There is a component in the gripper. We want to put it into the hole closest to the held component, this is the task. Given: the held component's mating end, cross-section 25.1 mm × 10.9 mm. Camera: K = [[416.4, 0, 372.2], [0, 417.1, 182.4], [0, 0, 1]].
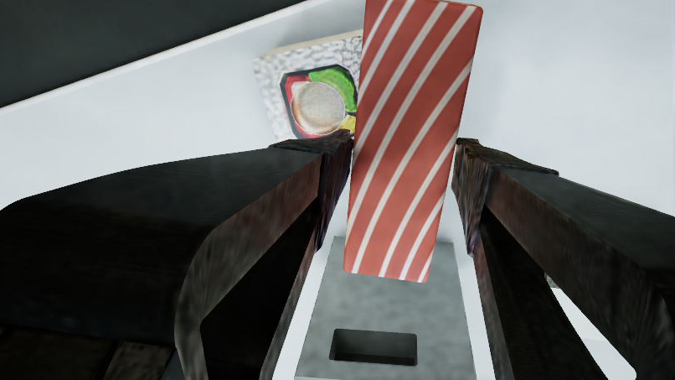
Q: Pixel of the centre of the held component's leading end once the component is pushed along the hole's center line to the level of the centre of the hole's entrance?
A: [383, 327]
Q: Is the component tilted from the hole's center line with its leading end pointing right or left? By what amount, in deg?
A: 5° left
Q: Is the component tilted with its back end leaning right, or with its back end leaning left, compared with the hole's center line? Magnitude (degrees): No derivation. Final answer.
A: 5° right
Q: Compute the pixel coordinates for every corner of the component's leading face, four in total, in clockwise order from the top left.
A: [347, 251], [425, 262], [427, 285], [342, 273]
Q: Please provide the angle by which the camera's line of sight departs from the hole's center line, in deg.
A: 42
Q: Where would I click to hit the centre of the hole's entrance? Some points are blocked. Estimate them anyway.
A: [374, 346]
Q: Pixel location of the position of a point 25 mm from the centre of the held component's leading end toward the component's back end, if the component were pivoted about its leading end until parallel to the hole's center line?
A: [388, 194]
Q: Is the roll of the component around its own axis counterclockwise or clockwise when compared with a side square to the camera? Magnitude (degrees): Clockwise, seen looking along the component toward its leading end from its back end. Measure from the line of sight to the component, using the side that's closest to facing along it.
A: 2° counterclockwise
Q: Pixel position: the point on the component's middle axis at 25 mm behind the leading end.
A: [396, 195]
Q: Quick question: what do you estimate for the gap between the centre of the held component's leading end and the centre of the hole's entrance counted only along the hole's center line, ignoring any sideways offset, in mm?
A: 24.4
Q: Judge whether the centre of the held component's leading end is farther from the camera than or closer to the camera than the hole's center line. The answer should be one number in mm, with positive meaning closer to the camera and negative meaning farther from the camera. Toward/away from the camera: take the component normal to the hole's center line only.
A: -8.0
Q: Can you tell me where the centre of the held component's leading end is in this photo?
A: [385, 267]
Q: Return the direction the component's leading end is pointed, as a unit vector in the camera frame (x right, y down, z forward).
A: [-0.11, 0.89, 0.45]
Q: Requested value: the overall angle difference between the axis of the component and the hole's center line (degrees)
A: 5
